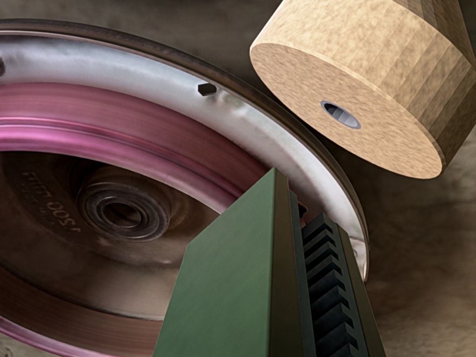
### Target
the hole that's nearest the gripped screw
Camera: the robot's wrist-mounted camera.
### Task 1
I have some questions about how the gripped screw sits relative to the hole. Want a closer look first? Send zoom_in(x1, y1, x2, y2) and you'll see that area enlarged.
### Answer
zoom_in(230, 60, 420, 250)
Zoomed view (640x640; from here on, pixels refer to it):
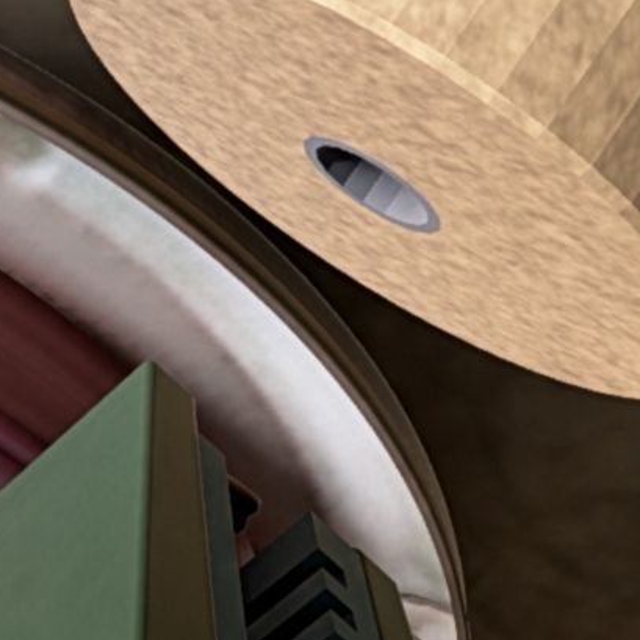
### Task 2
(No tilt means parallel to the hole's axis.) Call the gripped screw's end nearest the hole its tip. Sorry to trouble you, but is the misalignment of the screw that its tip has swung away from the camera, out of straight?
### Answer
No
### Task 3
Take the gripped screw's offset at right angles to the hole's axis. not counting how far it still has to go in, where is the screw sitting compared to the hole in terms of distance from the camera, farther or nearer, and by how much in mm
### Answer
nearer, 2.5 mm
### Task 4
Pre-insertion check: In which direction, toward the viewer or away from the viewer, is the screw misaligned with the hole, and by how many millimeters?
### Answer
Toward the viewer, 2.5 mm
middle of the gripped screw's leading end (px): [230, 478]
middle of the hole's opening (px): [371, 185]
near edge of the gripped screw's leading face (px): [232, 476]
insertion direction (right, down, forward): [0.57, -0.82, 0.08]
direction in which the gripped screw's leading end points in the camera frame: [0.59, -0.81, 0.03]
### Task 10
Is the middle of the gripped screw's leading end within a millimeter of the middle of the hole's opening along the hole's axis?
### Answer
no
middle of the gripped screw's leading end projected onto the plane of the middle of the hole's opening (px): [420, 202]
